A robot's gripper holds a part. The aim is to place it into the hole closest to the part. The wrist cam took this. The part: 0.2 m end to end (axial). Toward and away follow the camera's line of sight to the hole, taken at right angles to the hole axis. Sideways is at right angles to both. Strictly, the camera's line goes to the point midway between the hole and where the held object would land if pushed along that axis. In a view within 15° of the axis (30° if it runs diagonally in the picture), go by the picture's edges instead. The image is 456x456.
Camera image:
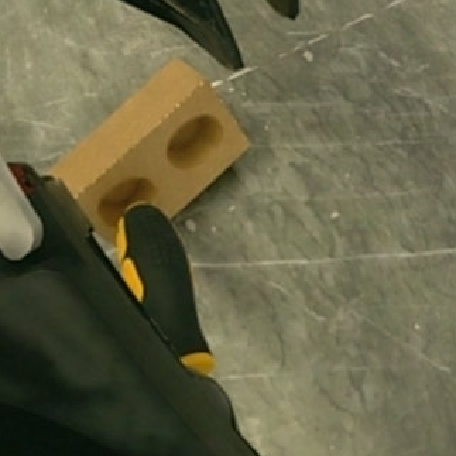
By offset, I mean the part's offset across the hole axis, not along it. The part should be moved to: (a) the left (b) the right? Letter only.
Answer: a
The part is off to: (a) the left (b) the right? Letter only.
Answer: b
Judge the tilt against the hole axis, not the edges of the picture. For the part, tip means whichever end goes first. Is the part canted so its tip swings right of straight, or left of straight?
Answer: Right
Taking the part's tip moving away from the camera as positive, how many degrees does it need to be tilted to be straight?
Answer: -6.2°
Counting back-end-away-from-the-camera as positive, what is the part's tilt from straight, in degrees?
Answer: -6.2 degrees
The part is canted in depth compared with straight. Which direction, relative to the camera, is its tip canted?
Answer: Away from the camera
